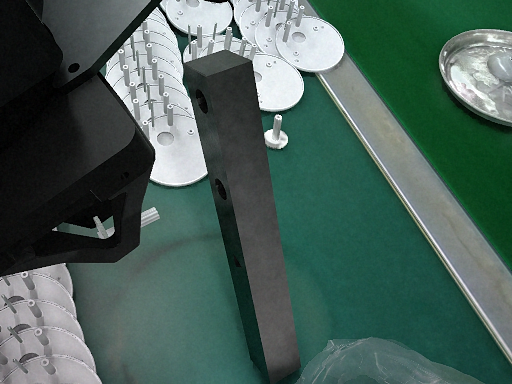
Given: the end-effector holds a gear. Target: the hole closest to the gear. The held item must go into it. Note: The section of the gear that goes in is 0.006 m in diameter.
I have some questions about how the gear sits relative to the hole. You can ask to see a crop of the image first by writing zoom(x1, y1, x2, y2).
zoom(110, 110, 270, 270)
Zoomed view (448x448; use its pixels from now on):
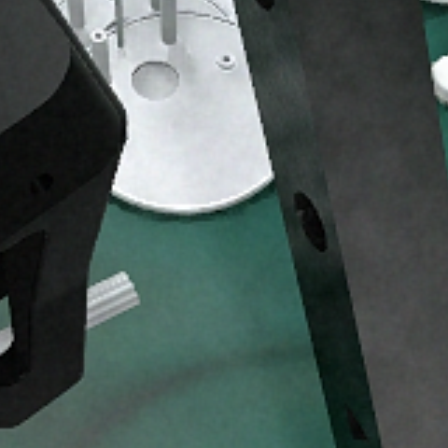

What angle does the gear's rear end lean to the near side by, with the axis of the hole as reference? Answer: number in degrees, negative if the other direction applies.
-2
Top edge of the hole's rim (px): (297, 191)
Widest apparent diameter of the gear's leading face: 36 px
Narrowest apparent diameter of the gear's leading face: 6 px
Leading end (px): (131, 287)
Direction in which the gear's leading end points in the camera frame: [0.84, -0.43, 0.33]
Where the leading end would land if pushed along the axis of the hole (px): (301, 213)

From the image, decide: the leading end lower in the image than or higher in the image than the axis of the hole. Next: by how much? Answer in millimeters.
1.8 mm higher

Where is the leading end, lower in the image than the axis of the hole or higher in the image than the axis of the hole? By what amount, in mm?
1.8 mm higher

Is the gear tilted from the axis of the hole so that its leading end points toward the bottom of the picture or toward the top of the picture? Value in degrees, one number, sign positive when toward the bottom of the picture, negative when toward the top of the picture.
-3
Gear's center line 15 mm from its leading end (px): (46, 328)

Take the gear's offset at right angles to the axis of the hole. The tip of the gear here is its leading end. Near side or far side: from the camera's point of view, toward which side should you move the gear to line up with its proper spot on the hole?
Near side

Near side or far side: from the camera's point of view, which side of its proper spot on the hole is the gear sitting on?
Far side
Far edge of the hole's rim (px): (301, 225)
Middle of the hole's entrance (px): (310, 221)
